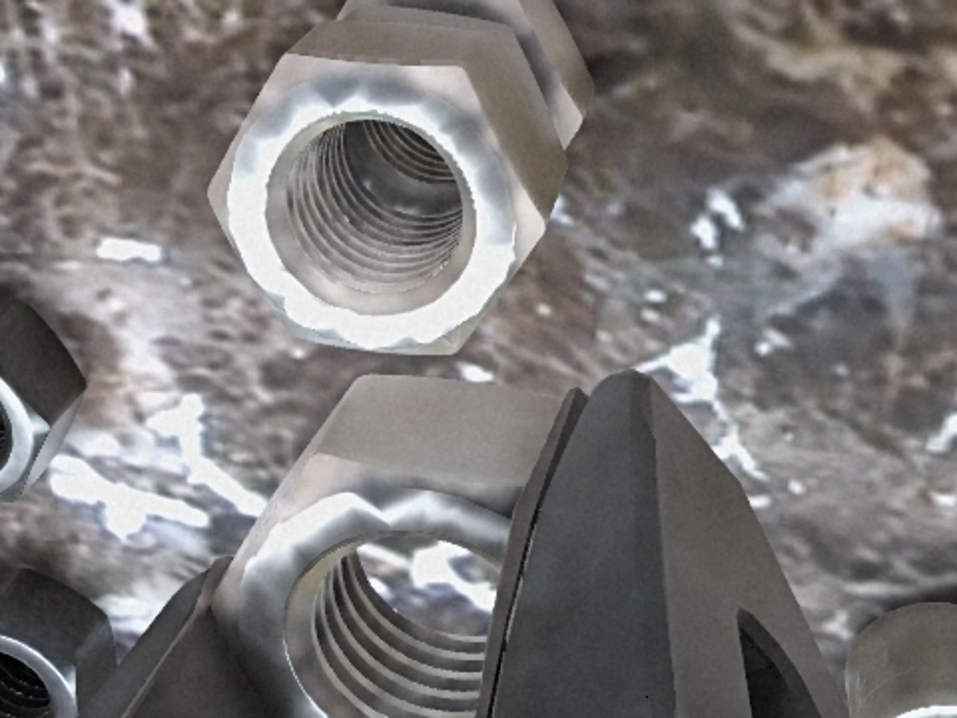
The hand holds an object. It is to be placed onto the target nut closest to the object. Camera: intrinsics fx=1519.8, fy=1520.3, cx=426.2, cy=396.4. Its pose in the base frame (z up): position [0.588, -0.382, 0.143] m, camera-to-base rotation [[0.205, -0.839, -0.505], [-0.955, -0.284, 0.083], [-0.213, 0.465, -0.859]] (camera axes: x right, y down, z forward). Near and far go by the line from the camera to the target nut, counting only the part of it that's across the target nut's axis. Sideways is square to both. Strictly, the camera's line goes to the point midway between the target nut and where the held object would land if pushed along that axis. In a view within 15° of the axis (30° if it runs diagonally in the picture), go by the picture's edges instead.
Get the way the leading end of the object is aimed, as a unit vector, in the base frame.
[0.00, -0.01, -1.00]

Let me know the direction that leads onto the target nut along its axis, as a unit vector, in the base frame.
[0.00, 0.00, -1.00]

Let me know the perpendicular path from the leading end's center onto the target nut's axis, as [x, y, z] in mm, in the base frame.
[9.4, 14.6, 0.0]

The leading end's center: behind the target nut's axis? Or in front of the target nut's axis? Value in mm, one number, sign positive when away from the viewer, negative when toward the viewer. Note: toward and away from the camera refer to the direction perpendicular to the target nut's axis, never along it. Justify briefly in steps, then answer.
Leading end at [463, 538], target nut at [368, 215]
Gap along the axis ≈ 24.0 mm
Pushed straight on, it lands at [521, 372]
Its miss has a component of 72.1 px away from the viewer
Scale that way ≈ 11.46 px/mm
Offset = 72.1 / 11.46 = 6.3 mm
=> 6.3

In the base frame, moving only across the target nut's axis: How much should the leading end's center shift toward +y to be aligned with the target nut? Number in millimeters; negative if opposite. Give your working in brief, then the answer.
Move to the right ≈ -16.1 mm, along [-0.20, -0.98, 0.00]
Move away from the viewer ≈ -6.3 mm, along [-0.98, 0.20, 0.00]
y: -16.1 × -0.98 + -6.3 × 0.2 = 14.5 mm
=> 14.5

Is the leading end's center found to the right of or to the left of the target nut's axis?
Right
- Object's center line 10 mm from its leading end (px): [430, 628]
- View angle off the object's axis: 35 degrees
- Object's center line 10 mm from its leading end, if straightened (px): [431, 629]
